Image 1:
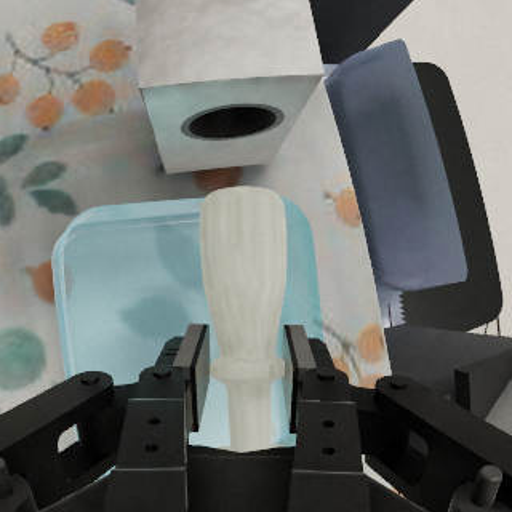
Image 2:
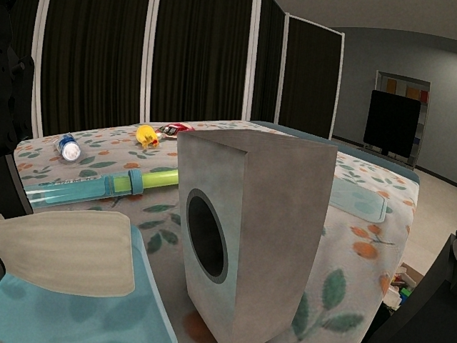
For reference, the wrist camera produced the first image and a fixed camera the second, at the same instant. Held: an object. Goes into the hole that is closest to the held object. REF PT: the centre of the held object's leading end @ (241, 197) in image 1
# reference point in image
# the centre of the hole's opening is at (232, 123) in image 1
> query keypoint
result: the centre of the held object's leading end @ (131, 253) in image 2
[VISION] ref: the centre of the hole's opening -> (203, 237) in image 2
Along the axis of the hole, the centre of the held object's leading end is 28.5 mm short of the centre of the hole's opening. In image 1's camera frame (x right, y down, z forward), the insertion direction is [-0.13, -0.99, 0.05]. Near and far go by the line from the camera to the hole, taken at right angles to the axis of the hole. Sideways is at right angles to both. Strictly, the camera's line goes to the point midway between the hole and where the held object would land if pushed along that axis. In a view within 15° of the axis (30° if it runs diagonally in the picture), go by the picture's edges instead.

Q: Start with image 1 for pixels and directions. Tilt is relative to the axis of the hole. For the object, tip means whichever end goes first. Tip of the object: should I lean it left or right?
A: Left.
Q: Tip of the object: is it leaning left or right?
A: Right.
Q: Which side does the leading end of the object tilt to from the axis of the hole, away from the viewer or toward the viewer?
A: away
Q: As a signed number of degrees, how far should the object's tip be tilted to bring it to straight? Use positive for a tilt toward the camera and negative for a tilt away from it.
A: +7.9°
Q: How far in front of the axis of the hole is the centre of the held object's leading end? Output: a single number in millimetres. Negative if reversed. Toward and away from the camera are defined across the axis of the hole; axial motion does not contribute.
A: -0.3
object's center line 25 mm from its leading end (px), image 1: (244, 265)
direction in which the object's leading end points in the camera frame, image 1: [-0.04, -0.98, 0.18]
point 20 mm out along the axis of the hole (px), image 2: (153, 248)
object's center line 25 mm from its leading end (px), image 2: (66, 252)
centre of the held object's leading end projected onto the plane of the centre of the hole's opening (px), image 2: (203, 238)
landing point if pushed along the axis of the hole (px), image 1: (232, 124)
